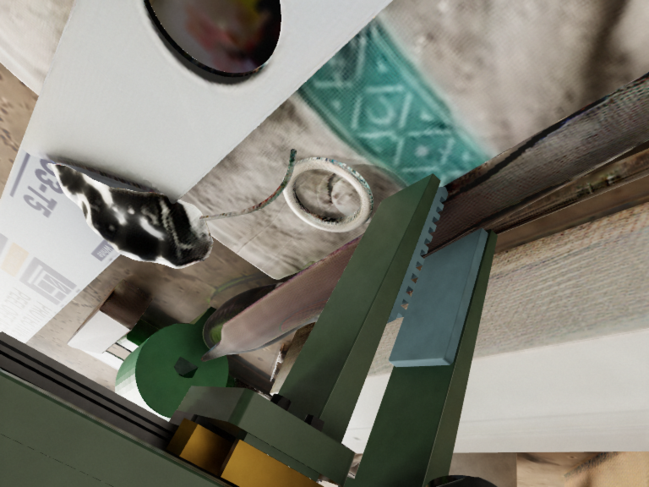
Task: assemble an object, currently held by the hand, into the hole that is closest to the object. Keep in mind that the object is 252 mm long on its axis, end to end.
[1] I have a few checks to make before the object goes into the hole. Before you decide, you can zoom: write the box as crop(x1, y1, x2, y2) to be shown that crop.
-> crop(150, 310, 250, 410)
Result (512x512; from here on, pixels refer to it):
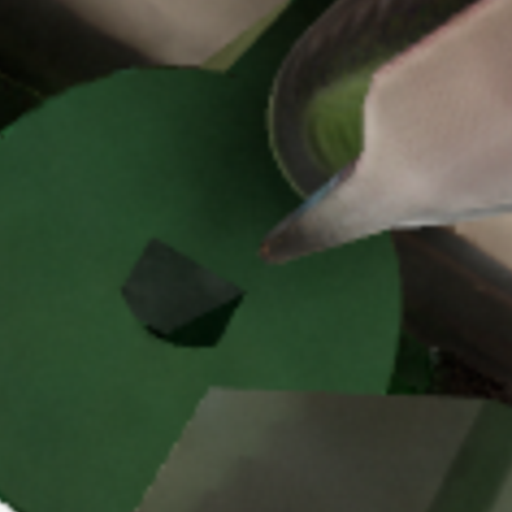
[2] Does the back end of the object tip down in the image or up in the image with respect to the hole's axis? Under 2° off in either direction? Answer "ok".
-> ok
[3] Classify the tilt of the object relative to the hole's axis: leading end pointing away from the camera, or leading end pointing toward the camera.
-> toward
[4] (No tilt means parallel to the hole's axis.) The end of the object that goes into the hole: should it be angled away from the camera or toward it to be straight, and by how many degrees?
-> Away from the camera, 2°
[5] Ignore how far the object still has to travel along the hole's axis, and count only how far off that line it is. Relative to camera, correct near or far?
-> Near
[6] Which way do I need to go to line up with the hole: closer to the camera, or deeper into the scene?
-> Closer to the camera.
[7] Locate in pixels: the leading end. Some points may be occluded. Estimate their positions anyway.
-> (269, 252)
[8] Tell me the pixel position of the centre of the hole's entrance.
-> (178, 300)
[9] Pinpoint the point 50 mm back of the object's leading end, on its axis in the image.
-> (467, 144)
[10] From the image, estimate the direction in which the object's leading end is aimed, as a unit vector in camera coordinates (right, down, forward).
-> [-0.60, 0.41, 0.68]
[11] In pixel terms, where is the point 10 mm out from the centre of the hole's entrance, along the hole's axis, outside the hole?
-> (208, 284)
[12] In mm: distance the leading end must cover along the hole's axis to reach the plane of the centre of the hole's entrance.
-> 18 mm
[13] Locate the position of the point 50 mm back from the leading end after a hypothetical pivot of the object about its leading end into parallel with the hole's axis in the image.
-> (454, 151)
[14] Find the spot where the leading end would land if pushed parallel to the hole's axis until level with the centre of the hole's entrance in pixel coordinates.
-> (213, 283)
